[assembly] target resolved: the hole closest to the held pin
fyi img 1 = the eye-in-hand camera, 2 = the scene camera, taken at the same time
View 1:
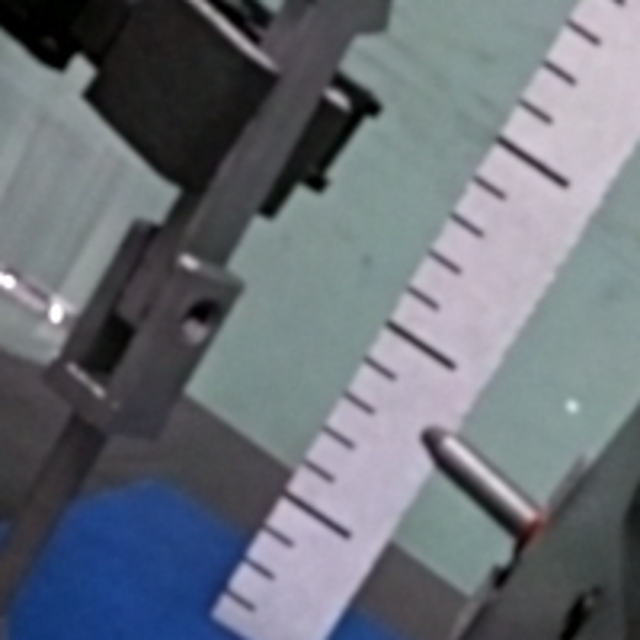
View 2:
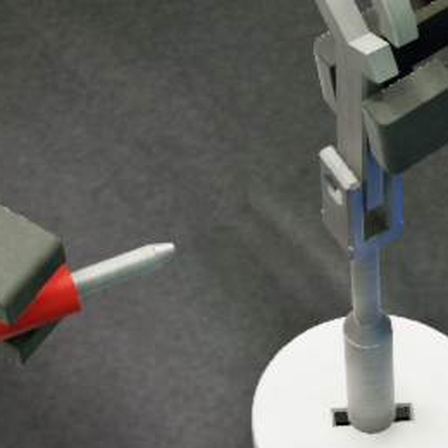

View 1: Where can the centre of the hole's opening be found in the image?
[199, 320]
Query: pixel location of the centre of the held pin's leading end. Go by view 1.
[426, 432]
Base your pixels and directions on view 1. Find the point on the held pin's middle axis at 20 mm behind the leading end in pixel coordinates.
[532, 528]
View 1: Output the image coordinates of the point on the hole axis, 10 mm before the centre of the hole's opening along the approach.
[249, 362]
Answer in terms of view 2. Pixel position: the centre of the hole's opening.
[334, 189]
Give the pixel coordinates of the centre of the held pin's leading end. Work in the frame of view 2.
[174, 248]
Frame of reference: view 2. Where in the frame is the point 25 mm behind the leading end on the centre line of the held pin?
[57, 291]
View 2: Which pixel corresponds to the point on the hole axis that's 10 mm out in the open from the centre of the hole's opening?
[291, 210]
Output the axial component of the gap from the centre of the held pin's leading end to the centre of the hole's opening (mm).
36.7 mm
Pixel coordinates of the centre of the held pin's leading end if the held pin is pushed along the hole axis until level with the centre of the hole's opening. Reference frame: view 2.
[333, 167]
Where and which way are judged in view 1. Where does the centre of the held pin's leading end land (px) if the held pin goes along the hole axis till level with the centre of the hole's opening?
[228, 271]
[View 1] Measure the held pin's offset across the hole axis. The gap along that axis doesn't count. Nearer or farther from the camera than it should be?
nearer
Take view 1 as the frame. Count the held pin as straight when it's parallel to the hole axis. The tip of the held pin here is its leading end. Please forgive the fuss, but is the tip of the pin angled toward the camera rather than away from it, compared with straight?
No
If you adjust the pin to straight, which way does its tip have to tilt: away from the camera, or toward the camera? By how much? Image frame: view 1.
Toward the camera, 8 degrees
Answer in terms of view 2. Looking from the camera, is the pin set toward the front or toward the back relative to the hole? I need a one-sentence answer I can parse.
It is set toward the front.
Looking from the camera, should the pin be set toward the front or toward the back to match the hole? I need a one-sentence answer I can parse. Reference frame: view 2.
It should be set toward the back.
